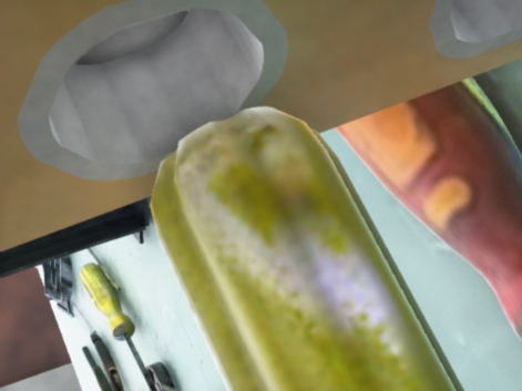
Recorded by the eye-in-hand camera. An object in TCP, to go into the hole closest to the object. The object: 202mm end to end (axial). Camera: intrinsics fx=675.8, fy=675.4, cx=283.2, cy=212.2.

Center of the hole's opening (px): [162, 95]
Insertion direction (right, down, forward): [-0.44, -0.82, 0.37]
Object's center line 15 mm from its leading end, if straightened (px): [287, 272]
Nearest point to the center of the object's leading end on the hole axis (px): [183, 138]
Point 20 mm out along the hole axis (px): [248, 271]
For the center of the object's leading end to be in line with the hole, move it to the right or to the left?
Left
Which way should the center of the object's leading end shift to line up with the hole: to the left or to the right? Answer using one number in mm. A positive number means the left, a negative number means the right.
+3.0
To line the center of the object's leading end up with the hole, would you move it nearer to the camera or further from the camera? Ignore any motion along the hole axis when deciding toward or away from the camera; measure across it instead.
Nearer
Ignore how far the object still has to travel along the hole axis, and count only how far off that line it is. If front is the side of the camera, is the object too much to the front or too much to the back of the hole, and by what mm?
Too much to the back, 4.2 mm.
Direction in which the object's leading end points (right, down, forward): [-0.45, -0.87, 0.23]
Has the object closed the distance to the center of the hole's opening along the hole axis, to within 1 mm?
No
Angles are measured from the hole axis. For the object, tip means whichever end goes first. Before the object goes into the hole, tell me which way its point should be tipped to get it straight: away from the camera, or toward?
Away
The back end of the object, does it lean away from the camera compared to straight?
Yes
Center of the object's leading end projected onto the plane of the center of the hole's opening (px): [200, 103]
